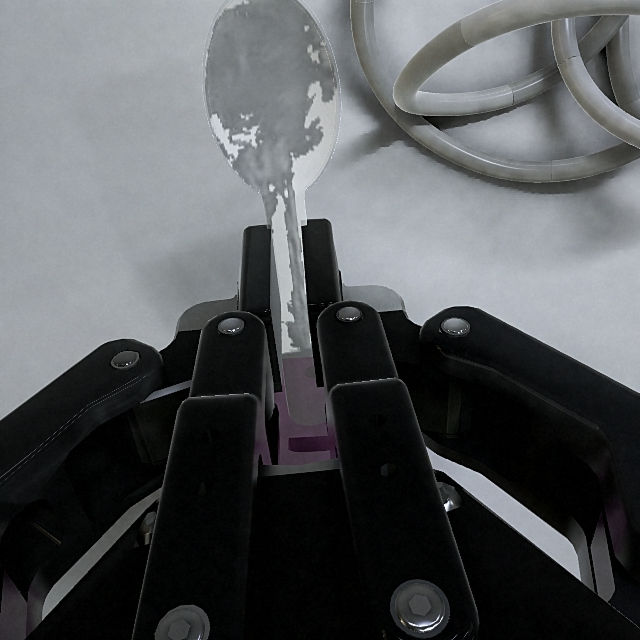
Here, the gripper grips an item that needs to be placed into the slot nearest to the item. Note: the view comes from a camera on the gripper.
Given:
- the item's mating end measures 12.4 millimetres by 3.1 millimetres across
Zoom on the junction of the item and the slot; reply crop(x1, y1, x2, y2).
crop(220, 310, 400, 490)
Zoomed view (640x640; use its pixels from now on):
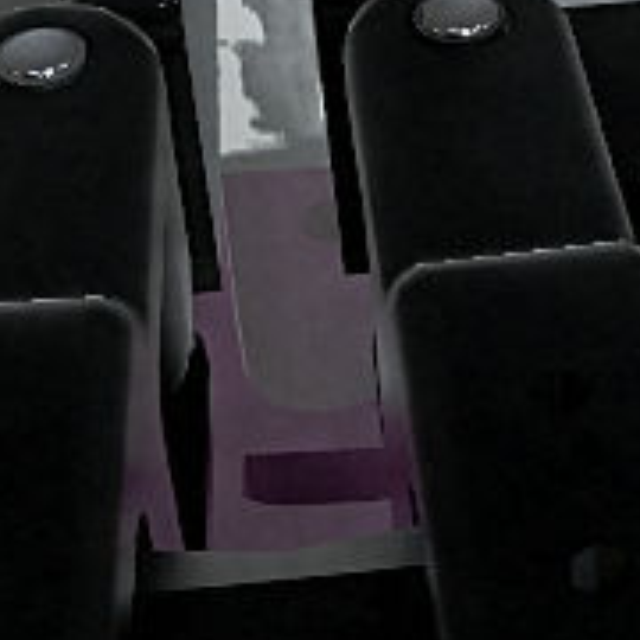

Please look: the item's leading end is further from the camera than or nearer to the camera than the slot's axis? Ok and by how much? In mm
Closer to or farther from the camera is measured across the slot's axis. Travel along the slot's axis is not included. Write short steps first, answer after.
Leading end at (322, 403), slot at (332, 476)
Gap along the axis ≈ 6.8 mm
Pushed straight in, it lands at (329, 457)
Its miss has a component of 19.0 px further from the camera
Scale that way ≈ 8.8 px/mm
Offset = 19.0 / 8.8 = 2.2 mm
=> 2.2 mm further

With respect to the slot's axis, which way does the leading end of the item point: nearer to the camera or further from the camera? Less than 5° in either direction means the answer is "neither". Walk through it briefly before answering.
If it were straight, the item would be seen about 43° from end-on
It's seen about 42° from end-on
Its back end leans 43 - 42 = 1° nearer to the camera, so its leading end points further from the camera
=> neither
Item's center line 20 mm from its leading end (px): (303, 231)
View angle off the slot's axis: 42°
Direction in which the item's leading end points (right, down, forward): [0.07, 0.78, 0.62]
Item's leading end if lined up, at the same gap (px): (326, 421)
